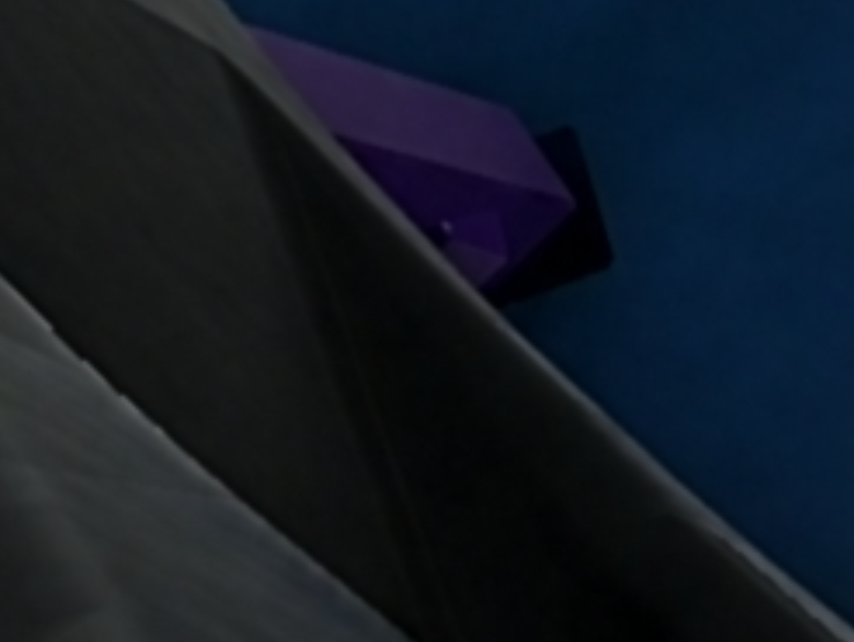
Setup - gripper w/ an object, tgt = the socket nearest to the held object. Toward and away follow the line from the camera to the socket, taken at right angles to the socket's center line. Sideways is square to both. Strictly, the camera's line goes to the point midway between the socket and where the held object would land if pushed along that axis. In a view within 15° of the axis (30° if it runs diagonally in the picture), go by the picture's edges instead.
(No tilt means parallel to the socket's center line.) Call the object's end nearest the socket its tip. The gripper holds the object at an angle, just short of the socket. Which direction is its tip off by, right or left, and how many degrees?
Right, 23 degrees
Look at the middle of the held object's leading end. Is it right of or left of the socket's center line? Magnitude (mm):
right, 0.1 mm
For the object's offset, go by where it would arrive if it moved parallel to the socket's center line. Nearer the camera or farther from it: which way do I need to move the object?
Farther from it.
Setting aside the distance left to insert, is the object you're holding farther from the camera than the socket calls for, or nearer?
Nearer
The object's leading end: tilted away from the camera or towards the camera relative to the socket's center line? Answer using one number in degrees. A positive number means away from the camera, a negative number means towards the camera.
12
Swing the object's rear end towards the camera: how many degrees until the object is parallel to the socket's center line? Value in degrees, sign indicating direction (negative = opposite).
-12
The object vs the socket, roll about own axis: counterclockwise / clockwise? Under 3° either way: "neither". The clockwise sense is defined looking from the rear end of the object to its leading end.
counterclockwise
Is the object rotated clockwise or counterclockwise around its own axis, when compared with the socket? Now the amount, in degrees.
counterclockwise, 14°
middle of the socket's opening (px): (448, 247)
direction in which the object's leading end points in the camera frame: [0.50, 0.25, 0.83]
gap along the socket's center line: 3.6 mm
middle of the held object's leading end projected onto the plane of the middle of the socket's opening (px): (475, 287)
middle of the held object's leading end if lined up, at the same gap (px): (423, 205)
